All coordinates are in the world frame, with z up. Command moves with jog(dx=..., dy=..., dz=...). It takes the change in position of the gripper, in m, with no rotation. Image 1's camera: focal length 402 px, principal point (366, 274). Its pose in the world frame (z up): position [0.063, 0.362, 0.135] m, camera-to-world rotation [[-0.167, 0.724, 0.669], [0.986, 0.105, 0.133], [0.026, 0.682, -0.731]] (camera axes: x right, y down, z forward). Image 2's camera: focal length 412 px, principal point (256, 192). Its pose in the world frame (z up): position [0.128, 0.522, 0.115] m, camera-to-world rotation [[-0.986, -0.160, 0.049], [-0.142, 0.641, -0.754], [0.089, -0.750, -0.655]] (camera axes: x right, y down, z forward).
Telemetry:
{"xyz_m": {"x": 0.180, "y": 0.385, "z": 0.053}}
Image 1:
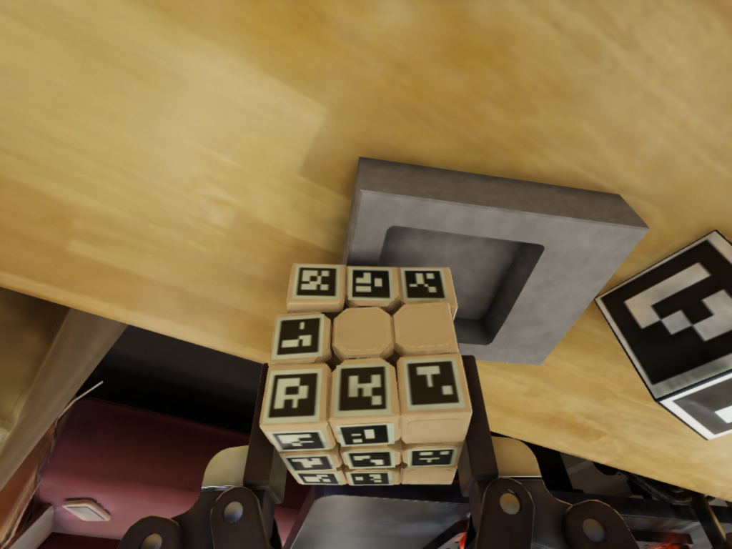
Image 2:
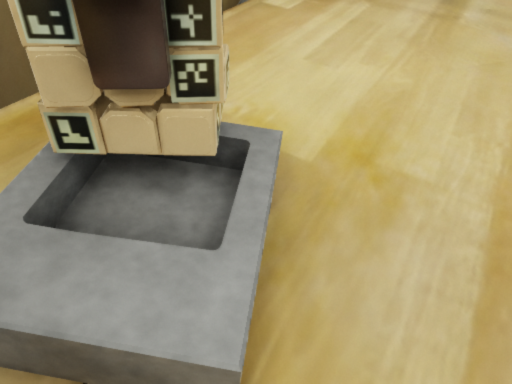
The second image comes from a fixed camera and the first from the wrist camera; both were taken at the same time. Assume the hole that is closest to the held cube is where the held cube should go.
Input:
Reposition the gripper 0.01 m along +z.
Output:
jog(dx=0.000, dy=0.000, dz=0.010)
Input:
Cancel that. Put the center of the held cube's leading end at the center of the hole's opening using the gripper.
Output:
jog(dx=-0.010, dy=0.030, dz=-0.005)
